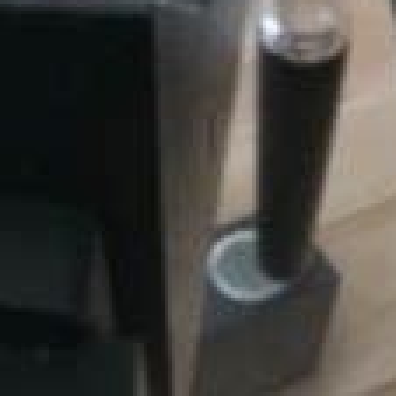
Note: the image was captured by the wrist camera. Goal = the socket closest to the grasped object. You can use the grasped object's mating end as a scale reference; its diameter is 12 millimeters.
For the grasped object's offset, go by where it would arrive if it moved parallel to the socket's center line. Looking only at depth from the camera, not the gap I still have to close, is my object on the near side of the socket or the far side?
It's on the near side.

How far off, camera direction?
2 mm too close to the camera.

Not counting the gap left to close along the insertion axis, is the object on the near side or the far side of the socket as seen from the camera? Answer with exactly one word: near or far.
near

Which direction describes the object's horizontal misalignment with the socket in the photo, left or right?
Right

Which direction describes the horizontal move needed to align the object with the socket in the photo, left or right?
Left

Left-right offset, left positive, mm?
-6 mm
